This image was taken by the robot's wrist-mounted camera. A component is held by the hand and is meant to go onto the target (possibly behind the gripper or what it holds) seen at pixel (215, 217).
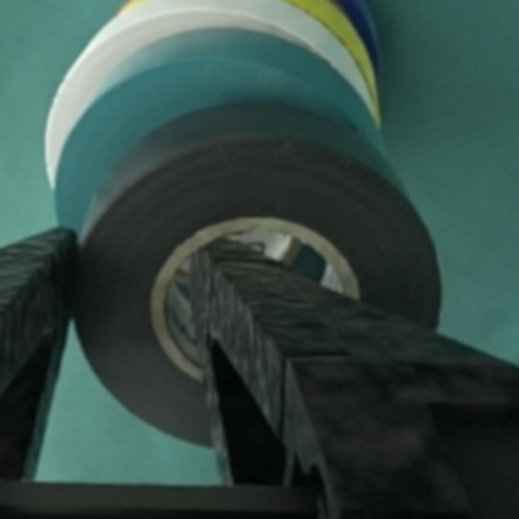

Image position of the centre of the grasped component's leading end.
(247, 257)
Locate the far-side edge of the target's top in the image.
(192, 350)
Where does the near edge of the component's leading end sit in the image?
(277, 101)
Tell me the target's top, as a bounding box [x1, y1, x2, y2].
[53, 57, 391, 354]
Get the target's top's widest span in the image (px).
342 px
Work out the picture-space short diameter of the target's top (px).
293 px
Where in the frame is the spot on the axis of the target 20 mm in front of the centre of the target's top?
(203, 271)
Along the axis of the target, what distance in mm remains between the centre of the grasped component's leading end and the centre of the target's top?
7.3 mm
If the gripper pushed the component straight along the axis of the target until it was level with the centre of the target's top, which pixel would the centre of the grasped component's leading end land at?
(250, 238)
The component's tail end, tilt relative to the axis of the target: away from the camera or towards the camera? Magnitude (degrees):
Towards, 5°
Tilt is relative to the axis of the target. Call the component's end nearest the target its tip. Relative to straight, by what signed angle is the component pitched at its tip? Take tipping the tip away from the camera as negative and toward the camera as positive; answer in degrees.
-5°
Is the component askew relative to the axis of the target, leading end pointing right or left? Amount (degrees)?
Left, 8°
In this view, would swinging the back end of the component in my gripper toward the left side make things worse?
No
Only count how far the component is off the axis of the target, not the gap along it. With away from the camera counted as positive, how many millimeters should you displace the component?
-3.2 mm
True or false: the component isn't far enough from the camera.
False
